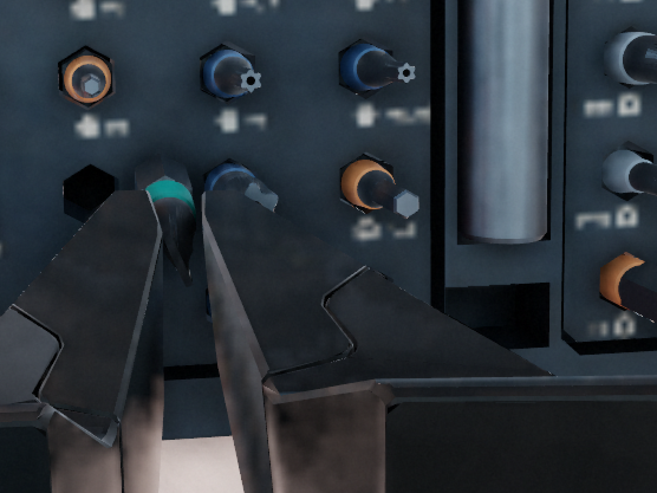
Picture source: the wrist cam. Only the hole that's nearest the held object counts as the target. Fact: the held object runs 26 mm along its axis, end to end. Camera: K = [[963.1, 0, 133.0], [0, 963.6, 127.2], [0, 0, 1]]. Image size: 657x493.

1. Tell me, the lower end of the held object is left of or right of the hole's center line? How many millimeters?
Right, 8.6 mm

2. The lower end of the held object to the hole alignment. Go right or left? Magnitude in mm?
Left, 8.6 mm

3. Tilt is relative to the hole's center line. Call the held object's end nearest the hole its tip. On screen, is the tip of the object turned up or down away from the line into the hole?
up

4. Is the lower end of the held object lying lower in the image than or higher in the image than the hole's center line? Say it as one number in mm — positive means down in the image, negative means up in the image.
-2.3

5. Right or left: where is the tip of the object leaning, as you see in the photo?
right

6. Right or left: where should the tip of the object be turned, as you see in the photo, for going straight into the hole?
left

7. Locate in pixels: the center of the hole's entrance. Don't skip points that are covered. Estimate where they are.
(91, 195)

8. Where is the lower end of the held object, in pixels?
(159, 179)

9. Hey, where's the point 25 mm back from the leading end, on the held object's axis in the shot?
(178, 258)

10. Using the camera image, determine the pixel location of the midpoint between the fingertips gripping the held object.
(169, 246)

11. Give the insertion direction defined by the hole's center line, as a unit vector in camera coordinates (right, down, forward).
[-0.08, -0.10, 0.99]

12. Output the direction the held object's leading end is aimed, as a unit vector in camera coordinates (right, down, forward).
[-0.05, -0.27, 0.96]

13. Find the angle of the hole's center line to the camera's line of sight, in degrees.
10°

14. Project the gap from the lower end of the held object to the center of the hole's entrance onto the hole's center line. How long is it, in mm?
Can't tell exactly from nearly end-on: roughly 0 to 11 mm. A look from the side would settle it.

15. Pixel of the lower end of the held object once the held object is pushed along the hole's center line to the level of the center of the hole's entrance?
(158, 177)

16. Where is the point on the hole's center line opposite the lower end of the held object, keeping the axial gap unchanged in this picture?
(91, 197)
